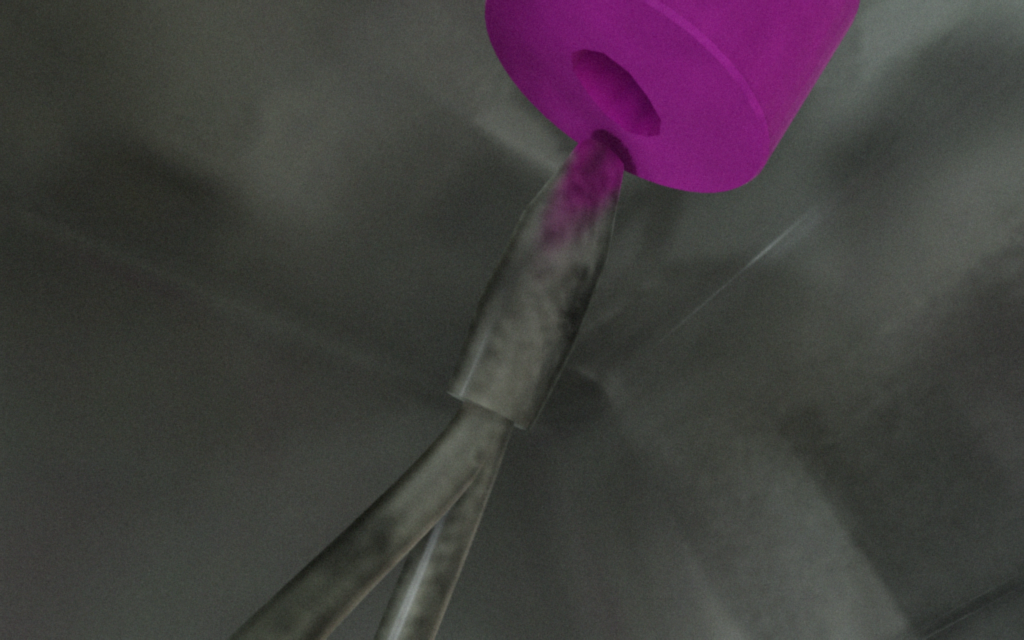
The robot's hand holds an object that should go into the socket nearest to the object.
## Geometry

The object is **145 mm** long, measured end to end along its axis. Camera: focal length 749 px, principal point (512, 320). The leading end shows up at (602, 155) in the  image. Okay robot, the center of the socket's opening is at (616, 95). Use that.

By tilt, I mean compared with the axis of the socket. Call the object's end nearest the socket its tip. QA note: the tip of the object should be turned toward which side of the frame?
Right
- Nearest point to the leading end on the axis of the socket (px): (603, 115)
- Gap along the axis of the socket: 2.9 mm
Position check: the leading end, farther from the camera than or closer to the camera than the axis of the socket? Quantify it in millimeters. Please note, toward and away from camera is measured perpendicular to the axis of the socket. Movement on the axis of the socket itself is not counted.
9.3 mm farther
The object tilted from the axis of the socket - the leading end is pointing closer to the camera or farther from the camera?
Farther
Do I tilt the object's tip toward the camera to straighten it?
Yes.
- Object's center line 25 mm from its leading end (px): (522, 337)
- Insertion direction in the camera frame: [0.54, -0.83, 0.15]
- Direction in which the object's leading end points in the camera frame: [0.40, -0.90, 0.19]
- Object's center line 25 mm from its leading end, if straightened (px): (492, 322)
